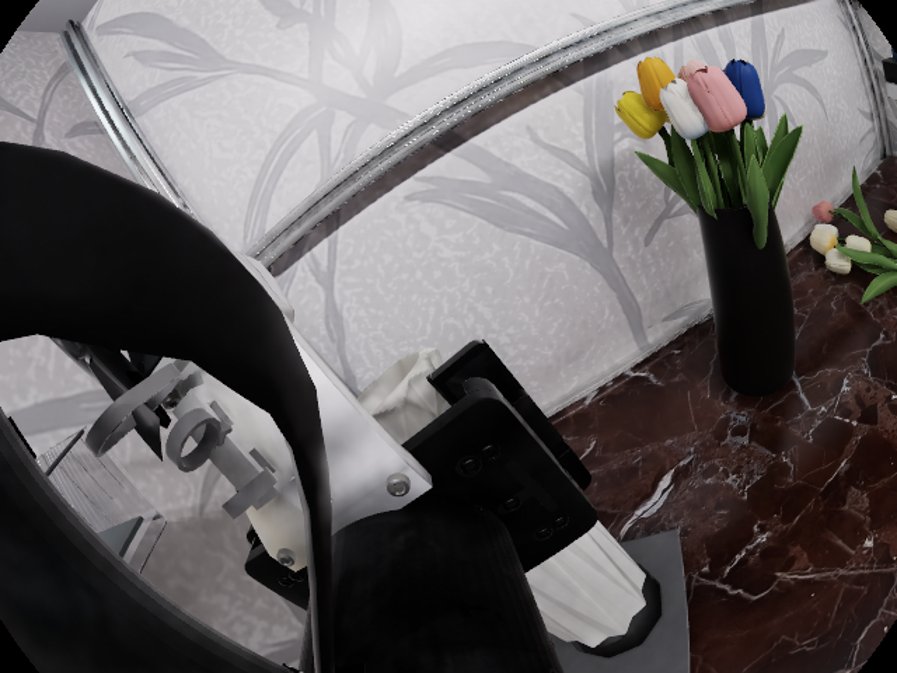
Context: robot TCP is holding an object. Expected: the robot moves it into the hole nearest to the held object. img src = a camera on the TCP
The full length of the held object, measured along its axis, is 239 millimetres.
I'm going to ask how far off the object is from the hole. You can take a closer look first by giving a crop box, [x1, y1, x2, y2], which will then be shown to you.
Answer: [330, 263, 740, 673]
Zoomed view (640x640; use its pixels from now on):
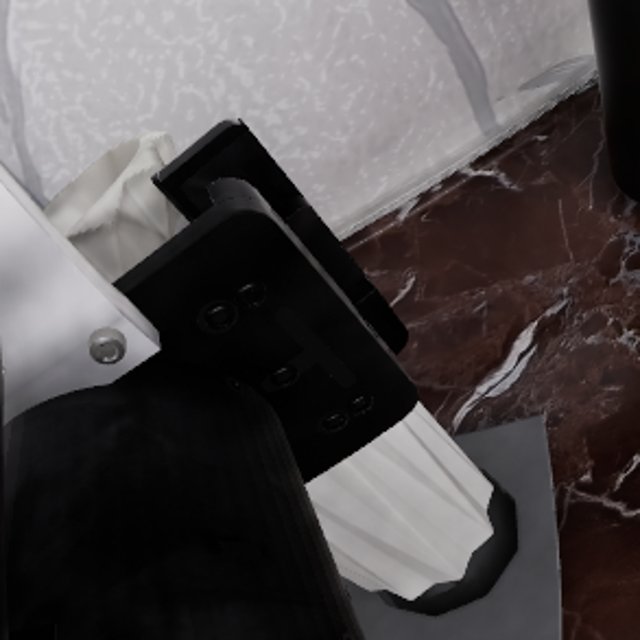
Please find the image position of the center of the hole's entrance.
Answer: (437, 538)
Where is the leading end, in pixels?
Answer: (421, 527)
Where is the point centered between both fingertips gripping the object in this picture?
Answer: (119, 234)
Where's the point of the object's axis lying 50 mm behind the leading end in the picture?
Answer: (377, 491)
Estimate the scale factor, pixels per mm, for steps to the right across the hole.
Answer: 1.9
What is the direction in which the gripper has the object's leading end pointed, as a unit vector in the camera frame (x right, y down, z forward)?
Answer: [0.64, 0.74, 0.18]
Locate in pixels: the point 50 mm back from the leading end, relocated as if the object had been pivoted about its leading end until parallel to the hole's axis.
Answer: (393, 506)
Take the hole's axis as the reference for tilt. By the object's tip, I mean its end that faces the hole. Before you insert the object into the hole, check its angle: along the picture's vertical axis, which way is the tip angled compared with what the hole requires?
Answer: Down
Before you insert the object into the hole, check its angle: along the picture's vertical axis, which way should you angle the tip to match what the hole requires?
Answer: Up
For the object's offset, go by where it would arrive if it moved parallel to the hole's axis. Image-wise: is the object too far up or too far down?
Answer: Too far up
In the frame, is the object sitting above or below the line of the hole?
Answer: Above
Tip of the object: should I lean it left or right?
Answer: Left.
